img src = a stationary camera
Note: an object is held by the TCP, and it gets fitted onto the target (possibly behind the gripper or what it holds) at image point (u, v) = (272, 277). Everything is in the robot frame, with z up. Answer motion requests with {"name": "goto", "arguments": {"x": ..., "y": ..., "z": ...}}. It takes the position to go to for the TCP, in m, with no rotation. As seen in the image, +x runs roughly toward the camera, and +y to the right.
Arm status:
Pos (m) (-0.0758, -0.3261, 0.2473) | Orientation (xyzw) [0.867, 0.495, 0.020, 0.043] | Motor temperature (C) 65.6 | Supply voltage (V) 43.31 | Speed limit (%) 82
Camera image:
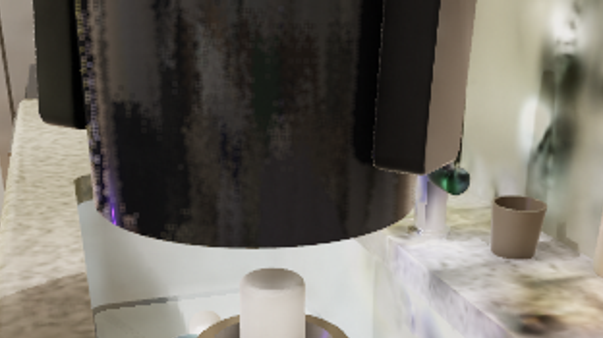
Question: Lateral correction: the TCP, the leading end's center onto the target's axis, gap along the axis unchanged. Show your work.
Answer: Now at (-0.0758, -0.3261, 0.2473)
Move by (-0.0036, 0.0023, 0.0000)
x: -0.0758 - 0.0036 = -0.0794
y: -0.3261 + 0.0023 = -0.3238
z: 0.2473 + 0.0000 = 0.2473
So: {"name": "goto", "arguments": {"x": -0.0794, "y": -0.3238, "z": 0.2473}}
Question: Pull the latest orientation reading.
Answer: [0.867, 0.495, 0.020, 0.043]
